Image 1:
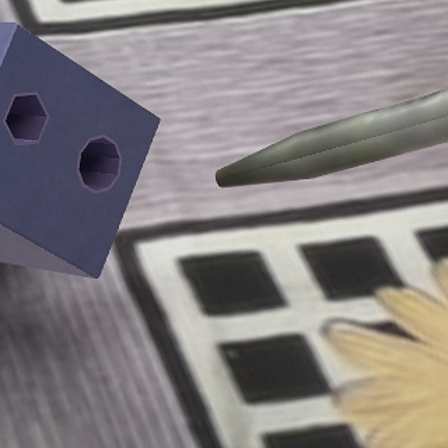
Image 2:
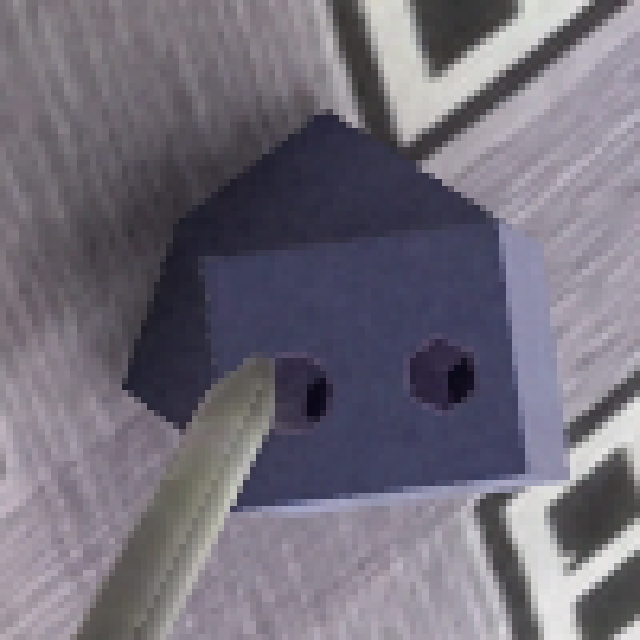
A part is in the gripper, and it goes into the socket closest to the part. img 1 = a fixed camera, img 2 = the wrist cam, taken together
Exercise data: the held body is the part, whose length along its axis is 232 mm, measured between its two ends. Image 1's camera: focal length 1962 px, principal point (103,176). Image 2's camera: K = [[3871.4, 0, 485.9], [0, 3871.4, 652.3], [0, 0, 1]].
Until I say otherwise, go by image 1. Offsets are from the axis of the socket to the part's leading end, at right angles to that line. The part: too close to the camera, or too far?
Too close

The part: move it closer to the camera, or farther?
Farther

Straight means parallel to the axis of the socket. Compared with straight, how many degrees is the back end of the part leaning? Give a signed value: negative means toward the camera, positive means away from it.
+4.5°

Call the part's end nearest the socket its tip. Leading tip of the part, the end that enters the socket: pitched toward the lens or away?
Toward the lens

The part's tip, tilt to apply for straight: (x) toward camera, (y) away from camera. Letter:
y

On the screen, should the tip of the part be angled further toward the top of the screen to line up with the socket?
Yes

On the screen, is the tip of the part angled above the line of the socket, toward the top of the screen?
No

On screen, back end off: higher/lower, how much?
Higher, 16.8°
